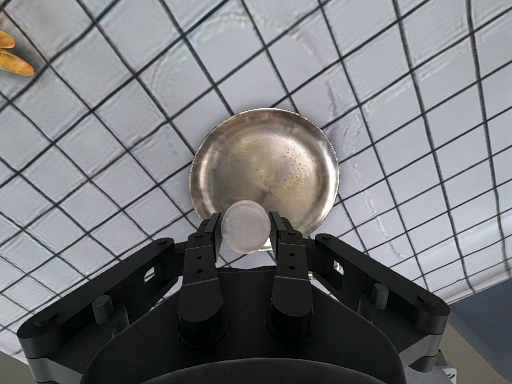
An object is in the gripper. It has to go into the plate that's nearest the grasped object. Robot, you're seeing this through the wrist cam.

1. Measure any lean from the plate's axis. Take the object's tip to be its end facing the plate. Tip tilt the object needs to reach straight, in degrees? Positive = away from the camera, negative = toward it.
-16°
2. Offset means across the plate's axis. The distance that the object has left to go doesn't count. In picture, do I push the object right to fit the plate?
Yes
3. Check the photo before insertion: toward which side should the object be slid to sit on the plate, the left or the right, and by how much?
The right, 22 mm
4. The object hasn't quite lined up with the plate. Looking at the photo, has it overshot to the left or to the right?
It has overshot to the left.
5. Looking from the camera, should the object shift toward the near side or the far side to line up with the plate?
Near side
